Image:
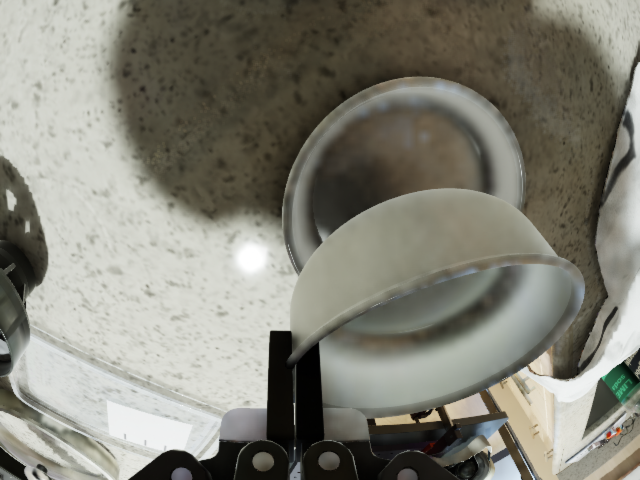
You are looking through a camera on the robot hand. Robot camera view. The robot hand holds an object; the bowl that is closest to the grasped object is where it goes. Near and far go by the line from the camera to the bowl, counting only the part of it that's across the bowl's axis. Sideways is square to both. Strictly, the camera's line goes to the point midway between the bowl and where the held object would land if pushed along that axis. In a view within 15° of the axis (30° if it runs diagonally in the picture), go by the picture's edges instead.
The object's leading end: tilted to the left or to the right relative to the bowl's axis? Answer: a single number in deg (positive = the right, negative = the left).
12
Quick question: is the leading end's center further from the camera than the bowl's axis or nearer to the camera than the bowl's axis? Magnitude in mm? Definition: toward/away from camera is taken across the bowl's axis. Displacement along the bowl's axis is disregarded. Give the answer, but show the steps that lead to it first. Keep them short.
Leading end at (413,278), bowl at (422,218)
Gap along the axis ≈ 28.6 mm
Pushed straight in, it lands at (392,245)
Its miss has a component of 2.3 px further from the camera
Scale that way ≈ 1.68 px/mm
Offset = 2.3 / 1.68 = 1.4 mm
=> 1.4 mm further
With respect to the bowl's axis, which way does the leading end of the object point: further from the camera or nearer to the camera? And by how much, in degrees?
11 degrees nearer
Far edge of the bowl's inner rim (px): (471,289)
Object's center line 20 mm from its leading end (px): (427,317)
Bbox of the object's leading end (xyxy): [305, 187, 510, 334]
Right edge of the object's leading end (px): (507,222)
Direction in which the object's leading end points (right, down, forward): [-0.09, -0.68, 0.73]
